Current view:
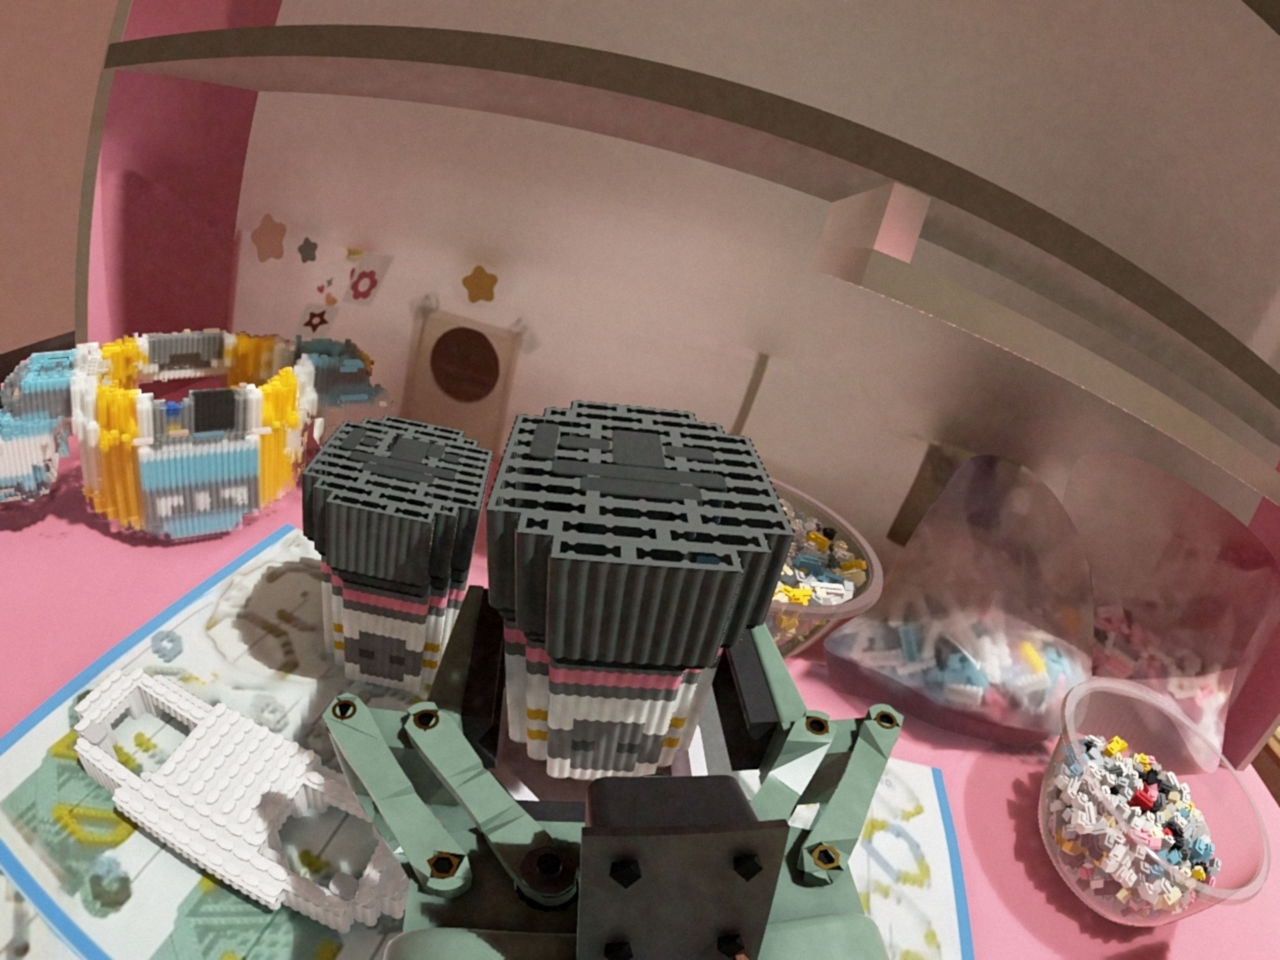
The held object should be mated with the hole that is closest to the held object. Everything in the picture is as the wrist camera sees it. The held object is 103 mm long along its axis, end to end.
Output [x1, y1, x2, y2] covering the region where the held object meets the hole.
[380, 350, 950, 920]
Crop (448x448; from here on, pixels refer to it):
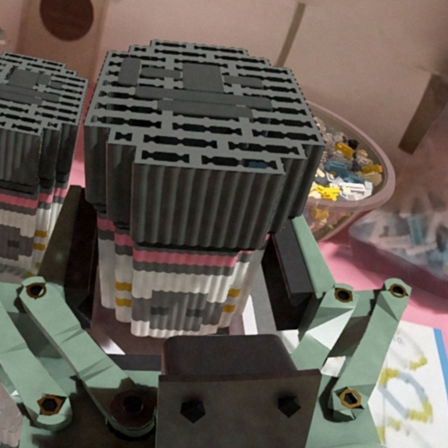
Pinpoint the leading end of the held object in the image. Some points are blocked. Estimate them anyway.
(172,291)
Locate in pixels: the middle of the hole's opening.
(172,310)
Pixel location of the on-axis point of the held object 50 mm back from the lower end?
(184,206)
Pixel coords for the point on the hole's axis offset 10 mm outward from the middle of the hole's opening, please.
(178,296)
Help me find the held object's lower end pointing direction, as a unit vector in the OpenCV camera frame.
[-0.13, 0.88, 0.47]
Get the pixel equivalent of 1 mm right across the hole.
2.3
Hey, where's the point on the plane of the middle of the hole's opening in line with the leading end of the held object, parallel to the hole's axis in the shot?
(169,300)
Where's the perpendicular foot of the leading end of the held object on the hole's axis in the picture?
(176,301)
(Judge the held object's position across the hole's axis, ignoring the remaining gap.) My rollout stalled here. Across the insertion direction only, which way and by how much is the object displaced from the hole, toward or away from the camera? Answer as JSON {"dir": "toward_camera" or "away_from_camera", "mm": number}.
{"dir": "away_from_camera", "mm": 5.3}
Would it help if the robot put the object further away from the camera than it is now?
No
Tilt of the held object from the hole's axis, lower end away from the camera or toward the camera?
Away
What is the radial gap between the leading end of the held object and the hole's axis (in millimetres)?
6.1 mm
